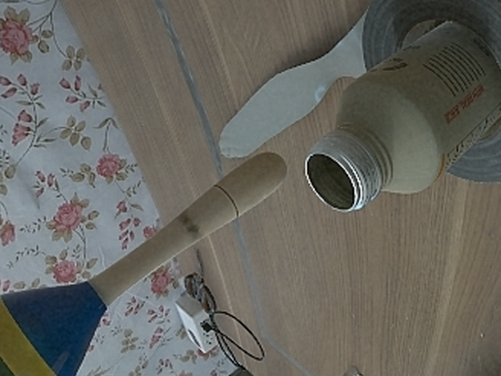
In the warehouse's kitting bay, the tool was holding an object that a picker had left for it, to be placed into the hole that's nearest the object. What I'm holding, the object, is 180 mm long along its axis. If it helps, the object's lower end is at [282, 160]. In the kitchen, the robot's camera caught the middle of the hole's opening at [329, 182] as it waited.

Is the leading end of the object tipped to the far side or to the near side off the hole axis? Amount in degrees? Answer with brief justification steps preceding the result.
If it were straight, the object would be seen about 57° from end-on
It's seen about 61° from end-on
Its tail end leans 61 - 57 = 4° to the far side, so its leading end points to the near side
So: Near side, 4°

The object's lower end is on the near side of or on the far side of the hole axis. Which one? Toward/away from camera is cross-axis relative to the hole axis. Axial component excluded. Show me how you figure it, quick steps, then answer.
Leading end at [282, 160], hole at [329, 182]
Gap along the axis ≈ 21.1 mm
Pushed straight in, it lands at [312, 139]
Its miss has a component of 11.9 px to the near side
Scale that way ≈ 1.24 px/mm
Offset = 11.9 / 1.24 = 9.6 mm
So: Near side
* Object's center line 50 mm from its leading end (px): [195, 222]
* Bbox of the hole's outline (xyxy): [306, 154, 354, 209]
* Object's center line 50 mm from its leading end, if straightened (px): [198, 221]
